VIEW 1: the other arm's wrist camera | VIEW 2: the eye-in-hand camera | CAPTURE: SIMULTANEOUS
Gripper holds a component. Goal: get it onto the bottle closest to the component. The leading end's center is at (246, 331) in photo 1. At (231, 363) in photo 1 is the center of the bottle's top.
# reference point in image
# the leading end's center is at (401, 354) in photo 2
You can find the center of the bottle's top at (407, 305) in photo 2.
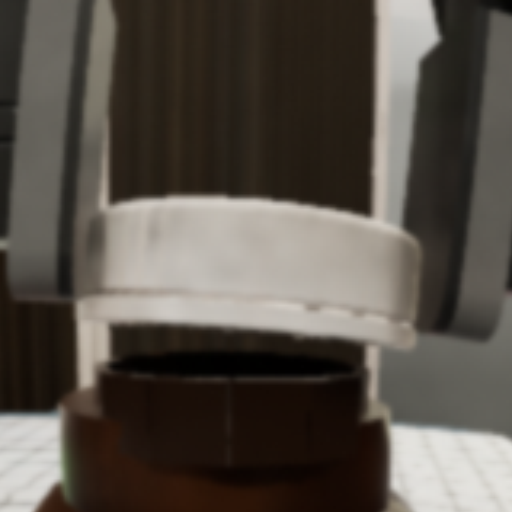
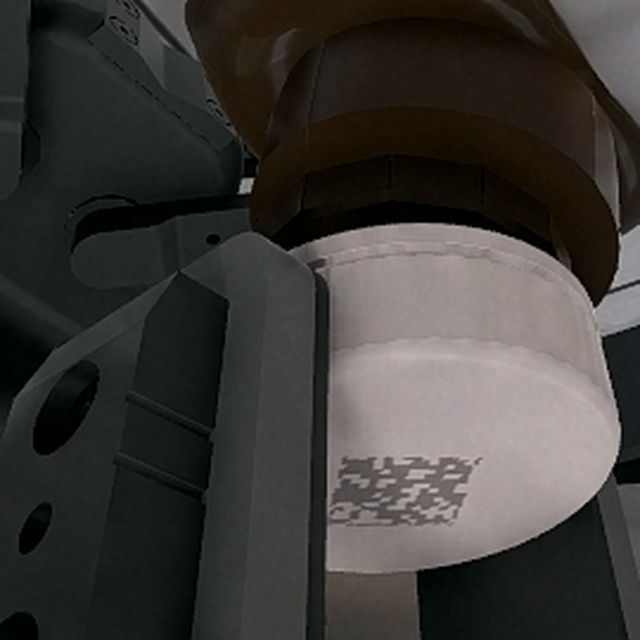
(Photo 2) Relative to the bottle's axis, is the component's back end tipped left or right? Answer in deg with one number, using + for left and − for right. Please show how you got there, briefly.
Leading end at (401, 354)
10 mm back along its center line: (409, 450)
If it were straight, that would be at (397, 450)
The difference has a component of 11.8 px right
At about 11.1 px/mm, that's 11.8 / 11.1 = 1.1 mm
Its back end leans asin(1.1 / 10) = 6° that way, so its leading end points left
Answer: -6
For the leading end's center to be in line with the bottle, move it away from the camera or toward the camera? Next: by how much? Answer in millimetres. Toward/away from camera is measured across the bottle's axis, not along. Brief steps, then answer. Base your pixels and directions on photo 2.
Photo 2: leading end at (401, 354), bottle at (407, 305)
Photo 1: leading end at (246, 331), bottle at (231, 363)
Let g be the gap along the axis, d the offset away from photo 2's camera, and s the offset to the right in photo 2
s ≈ -0.3 mm
In photo 2 it looks 4.7 mm out along the axis: 0.8 g + 0.61 d = 4.7
In photo 1 it looks 3.9 mm out along the axis: 0.99 g - 0.07 d + 0.09 s = 3.9
Solving: g = 4.1 mm, d = 2.3 mm
Answer: Toward, 2.3 mm
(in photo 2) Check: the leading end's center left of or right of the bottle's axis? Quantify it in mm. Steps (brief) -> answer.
Leading end at (401, 354), bottle at (407, 305)
Gap along the axis ≈ 4.1 mm
Pushed straight on, it lands at (403, 320)
Its miss has a component of 3.0 px left
Scale that way ≈ 9.89 px/mm
Offset = 3.0 / 9.89 = 0.3 mm
Answer: Left, 0.3 mm
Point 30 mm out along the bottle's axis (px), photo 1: (235, 118)
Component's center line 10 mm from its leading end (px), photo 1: (254, 248)
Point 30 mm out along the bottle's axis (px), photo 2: (392, 632)
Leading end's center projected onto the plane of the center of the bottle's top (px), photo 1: (246, 365)
